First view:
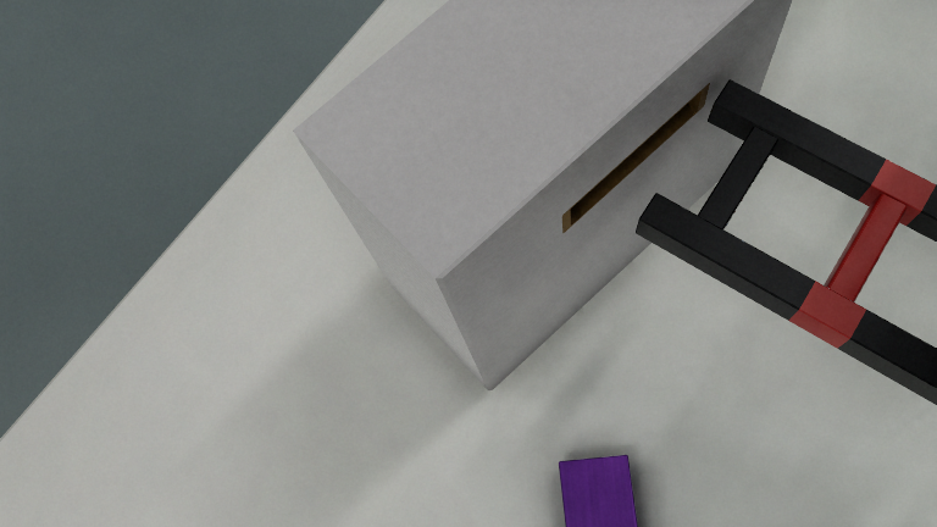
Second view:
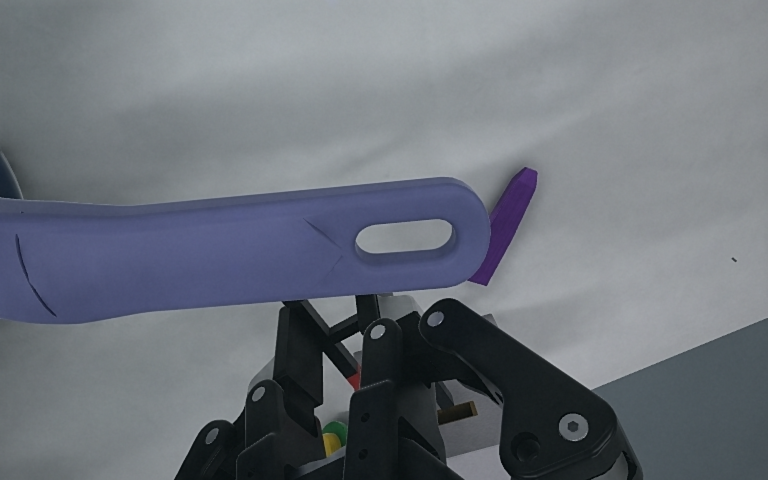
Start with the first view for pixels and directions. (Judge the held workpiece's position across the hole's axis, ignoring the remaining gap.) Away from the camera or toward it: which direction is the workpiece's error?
Away from the camera.
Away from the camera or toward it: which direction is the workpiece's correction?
Toward the camera.
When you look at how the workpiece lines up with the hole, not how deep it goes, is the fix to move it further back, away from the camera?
No
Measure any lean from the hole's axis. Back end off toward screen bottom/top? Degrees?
Toward screen top, 12.0°
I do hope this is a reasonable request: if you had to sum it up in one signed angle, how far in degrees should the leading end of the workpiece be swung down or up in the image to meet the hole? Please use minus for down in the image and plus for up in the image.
+12.0°
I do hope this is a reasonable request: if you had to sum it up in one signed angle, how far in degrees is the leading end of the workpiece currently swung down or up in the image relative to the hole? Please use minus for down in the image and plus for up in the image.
-12.0°
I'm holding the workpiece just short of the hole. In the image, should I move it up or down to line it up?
down
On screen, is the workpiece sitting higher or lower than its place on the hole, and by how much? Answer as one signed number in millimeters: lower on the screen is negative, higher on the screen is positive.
+6 mm
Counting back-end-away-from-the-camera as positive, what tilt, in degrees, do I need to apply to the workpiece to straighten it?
-8.0 degrees
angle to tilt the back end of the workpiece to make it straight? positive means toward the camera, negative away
+8.0°
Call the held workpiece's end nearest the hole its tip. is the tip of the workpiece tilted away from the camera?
no
